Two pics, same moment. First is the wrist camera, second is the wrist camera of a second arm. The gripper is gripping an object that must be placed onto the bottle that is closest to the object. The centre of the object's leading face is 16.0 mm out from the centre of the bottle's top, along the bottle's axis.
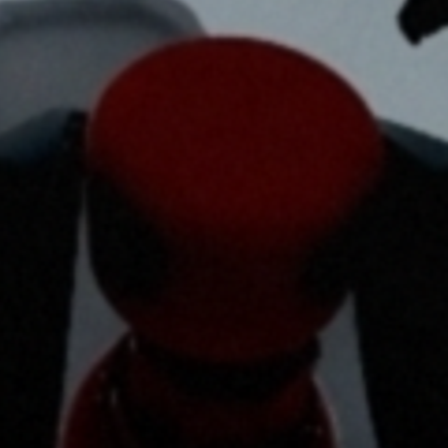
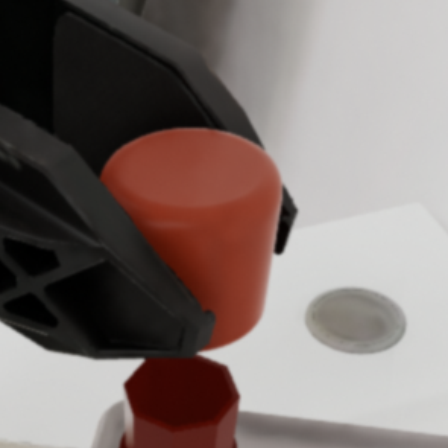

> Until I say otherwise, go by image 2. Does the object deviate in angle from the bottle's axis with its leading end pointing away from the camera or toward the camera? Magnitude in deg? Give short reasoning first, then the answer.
Leading end at (185, 302)
20 mm back along its center line: (191, 169)
If it were straight, that would be at (191, 171)
The difference has a component of 1.8 px away from the camera
At about 3.44 px/mm, that's 1.8 / 3.44 = 0.5 mm
Its back end leans asin(0.5 / 20) = 1° that way, so its leading end points toward the camera
Final answer: Toward, 1°
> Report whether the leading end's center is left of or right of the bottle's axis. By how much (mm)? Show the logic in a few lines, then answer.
Leading end at (185, 302), bottle at (182, 390)
Gap along the axis ≈ 16.0 mm
Pushed straight on, it lands at (181, 380)
Its miss has a component of 1.2 px left
Scale that way ≈ 4.66 px/mm
Offset = 1.2 / 4.66 = 0.3 mm
Final answer: Left, 0.3 mm
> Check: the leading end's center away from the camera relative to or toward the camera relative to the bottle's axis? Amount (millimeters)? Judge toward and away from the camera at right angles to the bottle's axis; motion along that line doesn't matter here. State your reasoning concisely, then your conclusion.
Image 2: leading end at (185, 302), bottle at (182, 390)
Image 1: leading end at (220, 245), bottle at (226, 314)
Let g be the gap along the axis, d the offset away from image 2's camera, and s the offset to the right in image 2
s ≈ -0.3 mm
In image 2 it looks 14.6 mm out along the axis: 0.8 g + 0.6 d = 14.6
In image 1 it looks 7.4 mm out along the axis: 0.58 g - 0.52 d + 0.63 s = 7.4
Solving: g = 15.9 mm, d = 3.1 mm
Final answer: Away, 3.1 mm
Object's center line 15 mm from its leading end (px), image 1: (232, 155)
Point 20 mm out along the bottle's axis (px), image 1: (246, 212)
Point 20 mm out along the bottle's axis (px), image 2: (187, 290)
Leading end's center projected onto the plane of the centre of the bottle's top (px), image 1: (206, 324)
